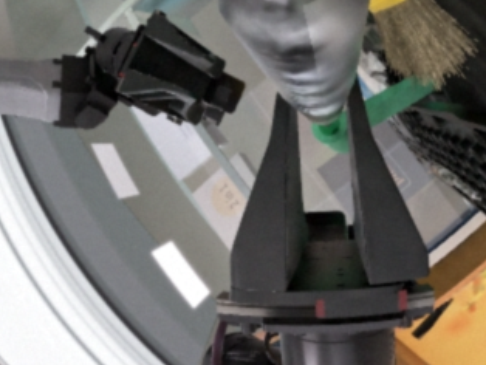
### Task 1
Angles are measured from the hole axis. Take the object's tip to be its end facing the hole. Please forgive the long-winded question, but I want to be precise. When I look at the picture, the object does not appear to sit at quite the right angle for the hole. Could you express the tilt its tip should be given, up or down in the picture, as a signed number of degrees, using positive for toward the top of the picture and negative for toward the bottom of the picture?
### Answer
-6°
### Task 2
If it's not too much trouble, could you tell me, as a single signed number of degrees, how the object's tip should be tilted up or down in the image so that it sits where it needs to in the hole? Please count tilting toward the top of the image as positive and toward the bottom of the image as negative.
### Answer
-6°
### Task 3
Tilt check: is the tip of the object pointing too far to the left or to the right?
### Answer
left
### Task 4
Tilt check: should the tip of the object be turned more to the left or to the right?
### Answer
right
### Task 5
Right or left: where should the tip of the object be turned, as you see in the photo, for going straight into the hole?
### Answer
right
